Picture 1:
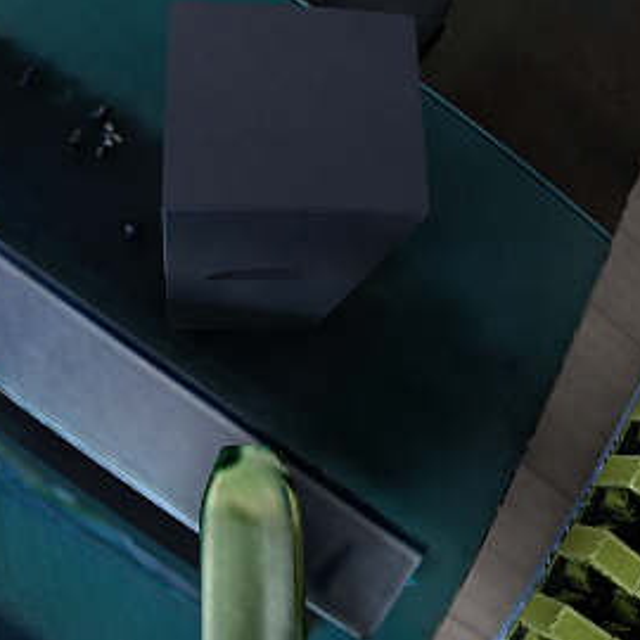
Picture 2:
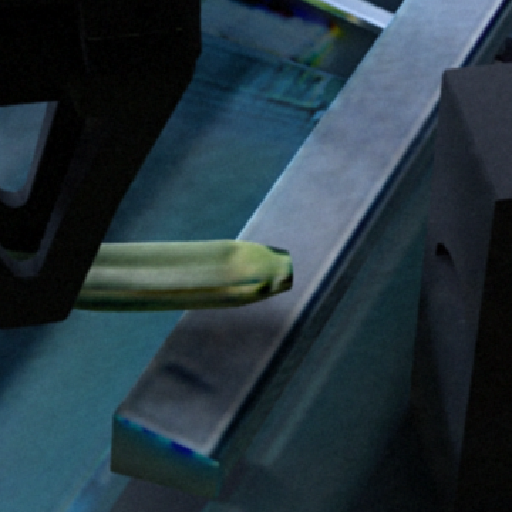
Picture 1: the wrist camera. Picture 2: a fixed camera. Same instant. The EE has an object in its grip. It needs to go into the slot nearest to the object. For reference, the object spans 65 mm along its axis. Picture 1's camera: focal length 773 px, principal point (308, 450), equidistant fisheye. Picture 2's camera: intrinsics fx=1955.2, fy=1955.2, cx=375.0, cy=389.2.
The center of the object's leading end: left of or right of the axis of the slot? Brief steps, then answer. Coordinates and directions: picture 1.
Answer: Leading end at (250, 445), slot at (267, 274)
Gap along the axis ≈ 34.3 mm
Pushed straight in, it lands at (247, 268)
Its miss has a component of 19.2 px left
Scale that way ≈ 5.09 px/mm
Offset = 19.2 / 5.09 = 3.8 mm
Answer: left
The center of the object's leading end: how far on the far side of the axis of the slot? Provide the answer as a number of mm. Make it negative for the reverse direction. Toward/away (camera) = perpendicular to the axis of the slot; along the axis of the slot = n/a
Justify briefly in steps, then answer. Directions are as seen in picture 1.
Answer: Picture 1: leading end at (250, 445), slot at (267, 274)
Picture 2: leading end at (291, 265), slot at (451, 276)
Let g be the gap along the axis, d the offset away from picture 1's camera, and s the offset to the right in picture 1
s ≈ -3.8 mm
In picture 1 it looks 32.0 mm out along the axis: 0.97 g + 0.24 d = 32.0
In picture 2 it looks -6.4 mm across the axis (down is positive): 0.78 d + 0.63 s = -6.4
Solving: g = 34.3 mm, d = -5.1 mm
Answer: -5.1
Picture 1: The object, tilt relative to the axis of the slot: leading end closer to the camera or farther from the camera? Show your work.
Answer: If it were straight, the object would be seen about 89° from end-on
It's seen about 84° from end-on
Its rear end leans 89 - 84 = 5° closer to the camera, so its leading end points farther from the camera
Answer: farther
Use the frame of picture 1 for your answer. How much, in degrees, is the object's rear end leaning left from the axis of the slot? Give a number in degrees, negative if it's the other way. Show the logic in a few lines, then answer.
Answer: Leading end at (250, 445)
30 mm back along its center line: (252, 605)
If it were straight, that would be at (254, 603)
The difference has a component of 2.3 px left
At about 5.29 px/mm, that's 2.3 / 5.29 = 0.4 mm
Its rear end leans asin(0.4 / 30) = 1° that way, so its leading end points right
Answer: 1
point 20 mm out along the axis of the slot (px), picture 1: (268, 373)
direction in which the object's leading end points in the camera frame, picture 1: [-0.01, -0.99, 0.10]
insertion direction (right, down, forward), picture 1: [-0.02, -1.00, 0.02]
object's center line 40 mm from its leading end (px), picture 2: (101, 274)
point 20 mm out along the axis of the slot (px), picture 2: (360, 287)
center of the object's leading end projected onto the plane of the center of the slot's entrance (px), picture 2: (447, 246)
